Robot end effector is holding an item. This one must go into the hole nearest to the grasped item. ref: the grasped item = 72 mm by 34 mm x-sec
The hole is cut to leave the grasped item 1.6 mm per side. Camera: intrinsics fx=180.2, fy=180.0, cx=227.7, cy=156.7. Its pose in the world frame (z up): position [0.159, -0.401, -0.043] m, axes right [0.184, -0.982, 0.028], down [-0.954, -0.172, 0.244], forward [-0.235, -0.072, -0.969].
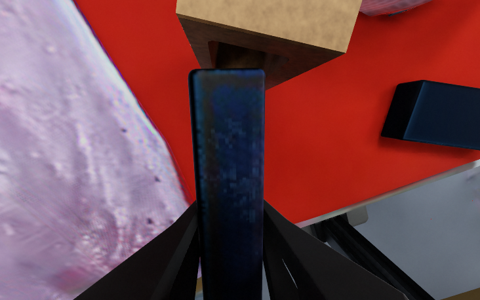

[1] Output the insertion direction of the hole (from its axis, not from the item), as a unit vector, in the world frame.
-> [1.00, 0.00, 0.00]
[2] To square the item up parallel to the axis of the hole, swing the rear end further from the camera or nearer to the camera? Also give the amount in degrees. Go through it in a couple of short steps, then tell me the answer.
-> If it were straight, the item would be seen about 82° from end-on
It's seen about 80° from end-on
Its rear end leans 82 - 80 = 2° nearer to the camera, so its leading end points further from the camera
So: further, 2°
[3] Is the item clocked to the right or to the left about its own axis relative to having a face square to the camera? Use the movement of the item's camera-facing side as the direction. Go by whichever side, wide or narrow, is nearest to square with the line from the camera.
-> right
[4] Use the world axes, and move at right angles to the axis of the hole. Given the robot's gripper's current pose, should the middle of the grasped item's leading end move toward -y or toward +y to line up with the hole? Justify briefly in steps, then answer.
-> Move to the right ≈ 8.3 mm, along [0.00, -1.00, 0.02]
Move further from the camera ≈ 5.7 mm, along [0.00, -0.02, -1.00]
y: 8.3 × -1.0 + 5.7 × -0.02 = -8.4 mm
So: -y
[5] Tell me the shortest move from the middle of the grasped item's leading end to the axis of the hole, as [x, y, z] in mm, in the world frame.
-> [0.0, -8.4, -5.6]
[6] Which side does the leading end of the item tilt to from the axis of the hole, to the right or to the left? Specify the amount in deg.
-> left, 12°
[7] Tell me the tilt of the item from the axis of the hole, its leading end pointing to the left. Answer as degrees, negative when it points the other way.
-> +12
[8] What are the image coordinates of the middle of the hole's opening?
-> x=240, y=69
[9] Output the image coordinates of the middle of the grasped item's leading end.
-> x=224, y=82
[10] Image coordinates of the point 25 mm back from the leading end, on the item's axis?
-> x=225, y=124
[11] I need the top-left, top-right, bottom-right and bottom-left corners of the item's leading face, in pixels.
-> x=187, y=66, x=265, y=65, x=243, y=90, x=203, y=91
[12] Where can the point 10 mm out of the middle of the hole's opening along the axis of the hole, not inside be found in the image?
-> x=237, y=85
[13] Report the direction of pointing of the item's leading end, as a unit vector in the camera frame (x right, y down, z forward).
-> [-0.03, -0.98, -0.21]
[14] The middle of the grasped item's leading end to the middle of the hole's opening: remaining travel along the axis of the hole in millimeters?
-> 10.4 mm
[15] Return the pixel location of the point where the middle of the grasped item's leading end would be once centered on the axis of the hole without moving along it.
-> x=237, y=86
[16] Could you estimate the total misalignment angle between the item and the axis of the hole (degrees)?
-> 12°
